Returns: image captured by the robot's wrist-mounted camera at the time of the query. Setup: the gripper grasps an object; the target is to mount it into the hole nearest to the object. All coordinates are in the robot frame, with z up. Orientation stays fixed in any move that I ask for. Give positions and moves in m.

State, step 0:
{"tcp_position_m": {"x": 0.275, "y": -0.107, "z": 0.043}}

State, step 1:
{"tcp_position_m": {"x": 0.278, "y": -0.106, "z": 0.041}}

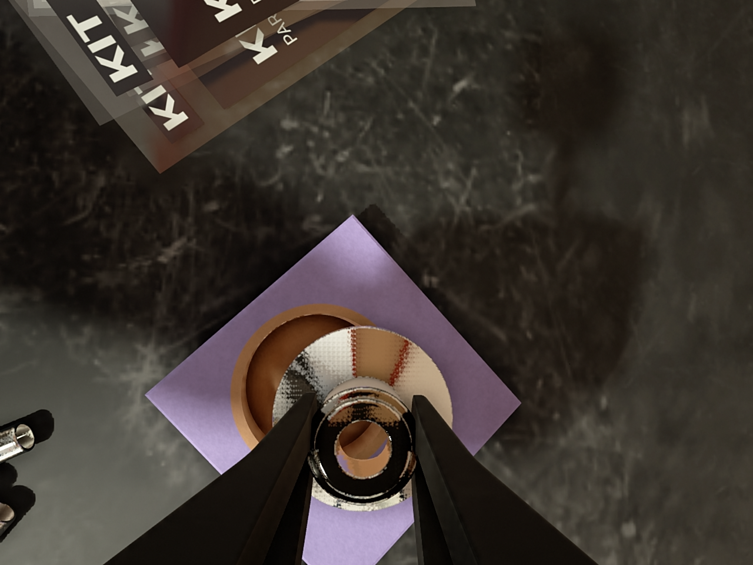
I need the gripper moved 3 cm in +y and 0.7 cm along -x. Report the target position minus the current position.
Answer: {"x": -0.007, "y": 0.030, "z": 0.000}
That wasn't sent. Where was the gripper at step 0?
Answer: {"x": 0.275, "y": -0.107, "z": 0.043}
